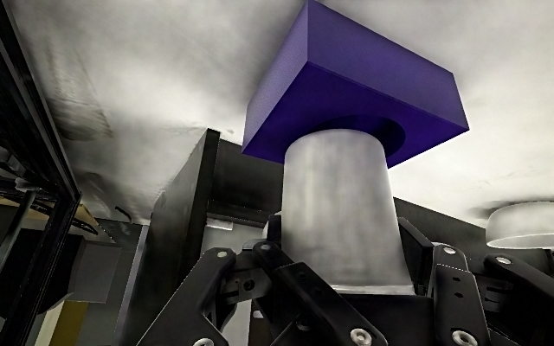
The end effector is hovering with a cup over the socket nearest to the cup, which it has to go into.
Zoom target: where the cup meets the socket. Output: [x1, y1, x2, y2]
[140, 56, 430, 346]
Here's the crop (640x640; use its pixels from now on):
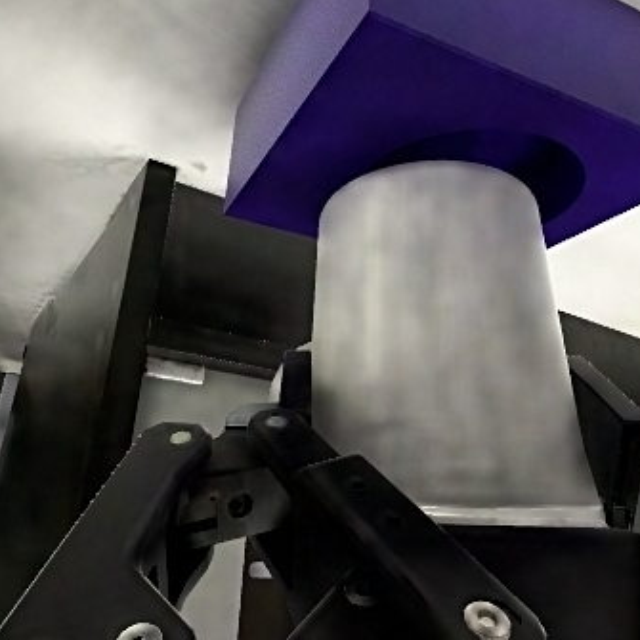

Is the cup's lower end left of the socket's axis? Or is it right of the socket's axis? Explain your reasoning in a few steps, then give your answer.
Leading end at [423, 209], socket at [464, 196]
Gap along the axis ≈ 3.5 mm
Pushed straight in, it lands at [423, 199]
Its miss has a component of 41.5 px left
Scale that way ≈ 3.41 px/mm
Offset = 41.5 / 3.41 = 12.2 mm
So: left

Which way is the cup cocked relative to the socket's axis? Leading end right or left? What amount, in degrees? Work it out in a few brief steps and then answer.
Leading end at [423, 209]
50 mm back along its center line: [434, 375]
If it were straight, that would be at [430, 373]
The difference has a component of 3.5 px right
At about 3.82 px/mm, that's 3.5 / 3.82 = 0.9 mm
Its rear end leans asin(0.9 / 50) = 1° that way, so its leading end points left
So: left, 1°

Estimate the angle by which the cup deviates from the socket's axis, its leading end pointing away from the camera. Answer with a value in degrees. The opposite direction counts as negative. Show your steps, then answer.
If it were straight, the cup would be seen about 61° from end-on
It's seen about 63° from end-on
Its rear end leans 63 - 61 = 2° away from the camera, so its leading end points towards the camera
So: -2
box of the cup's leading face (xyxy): [325, 155, 528, 249]
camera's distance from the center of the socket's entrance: 18.0 cm
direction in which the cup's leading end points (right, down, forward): [0.03, -0.92, 0.38]
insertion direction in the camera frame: [0.05, -0.91, 0.41]
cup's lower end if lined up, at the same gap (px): [465, 206]
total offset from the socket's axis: 12.2 mm
